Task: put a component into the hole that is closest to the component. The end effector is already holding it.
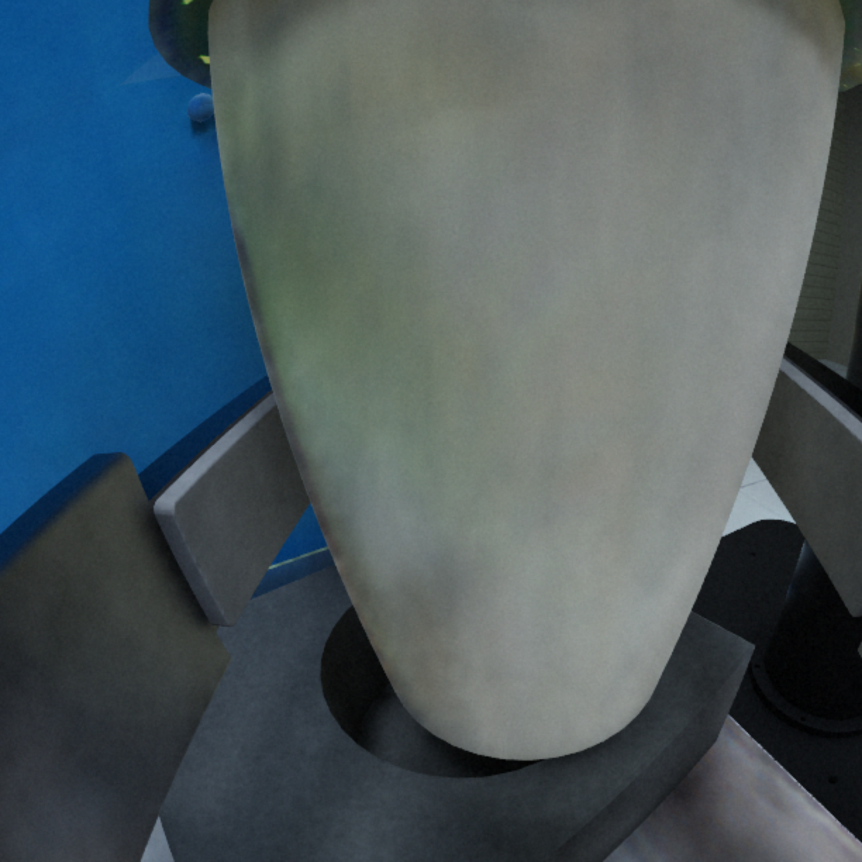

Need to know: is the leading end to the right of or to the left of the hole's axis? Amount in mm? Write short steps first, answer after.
Leading end at [524, 650], hole at [466, 648]
Gap along the axis ≈ 3.0 mm
Pushed straight in, it lands at [524, 660]
Its miss has a component of 56.9 px to the right
Scale that way ≈ 4.81 px/mm
Offset = 56.9 / 4.81 = 11.8 mm
So: 11.8 mm right
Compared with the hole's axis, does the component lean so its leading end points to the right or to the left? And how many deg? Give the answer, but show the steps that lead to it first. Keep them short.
Leading end at [524, 650]
50 mm back along its center line: [522, 412]
If it were straight, that would be at [521, 411]
The difference has a component of 0.6 px to the right
At about 6.68 px/mm, that's 0.6 / 6.68 = 0.1 mm
Its top leans asin(0.1 / 50) = 0° that way
So: 0 degrees
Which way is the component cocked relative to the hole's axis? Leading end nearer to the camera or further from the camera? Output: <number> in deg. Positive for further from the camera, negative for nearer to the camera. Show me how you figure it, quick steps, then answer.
If it were straight, the component would be seen about 44° from end-on
It's seen about 43° from end-on
Its top leans 44 - 43 = 1° nearer to the camera, so its leading end points further from the camera
So: +1
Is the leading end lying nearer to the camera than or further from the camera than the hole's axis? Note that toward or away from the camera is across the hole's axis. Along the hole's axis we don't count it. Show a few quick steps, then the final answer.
Leading end at [524, 650], hole at [466, 648]
Gap along the axis ≈ 3.0 mm
Pushed straight in, it lands at [524, 660]
Its miss has a component of 15.0 px nearer to the camera
Scale that way ≈ 3.44 px/mm
Offset = 15.0 / 3.44 = 4.4 mm
So: nearer
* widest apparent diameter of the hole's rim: 297 px
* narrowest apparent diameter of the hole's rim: 216 px
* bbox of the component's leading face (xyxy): [392, 570, 656, 762]
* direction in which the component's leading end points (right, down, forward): [-0.01, 0.89, 0.46]
